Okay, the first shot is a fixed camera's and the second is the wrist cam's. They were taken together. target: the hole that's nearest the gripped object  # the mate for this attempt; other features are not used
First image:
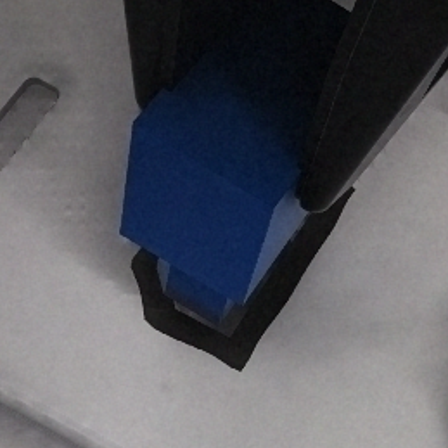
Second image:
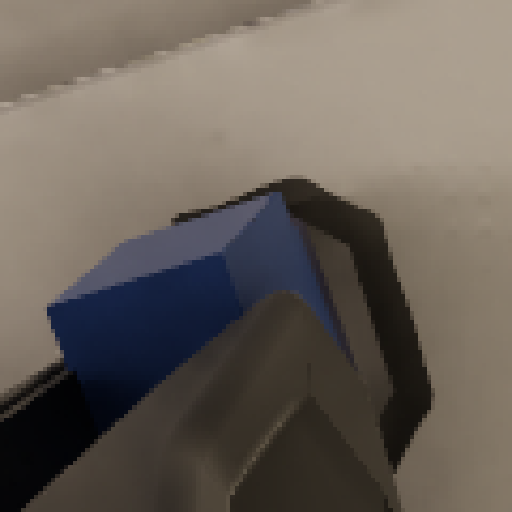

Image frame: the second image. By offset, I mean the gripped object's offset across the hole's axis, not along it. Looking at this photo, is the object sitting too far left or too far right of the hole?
It's sitting too far left.
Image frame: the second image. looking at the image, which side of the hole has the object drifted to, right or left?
left
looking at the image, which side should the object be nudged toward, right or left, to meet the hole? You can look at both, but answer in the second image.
right
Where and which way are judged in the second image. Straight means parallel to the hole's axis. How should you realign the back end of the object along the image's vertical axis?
Tilt it up
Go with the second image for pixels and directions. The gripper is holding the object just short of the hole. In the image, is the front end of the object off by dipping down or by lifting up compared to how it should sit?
up
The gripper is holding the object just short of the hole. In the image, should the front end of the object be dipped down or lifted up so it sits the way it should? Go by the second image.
down
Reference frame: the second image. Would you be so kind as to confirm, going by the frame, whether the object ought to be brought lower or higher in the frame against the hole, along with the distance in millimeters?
Lower, 2 mm
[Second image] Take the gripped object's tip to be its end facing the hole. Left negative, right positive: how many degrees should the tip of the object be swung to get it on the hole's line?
-5°
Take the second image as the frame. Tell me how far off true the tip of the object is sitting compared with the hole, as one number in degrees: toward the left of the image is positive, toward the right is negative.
-5°
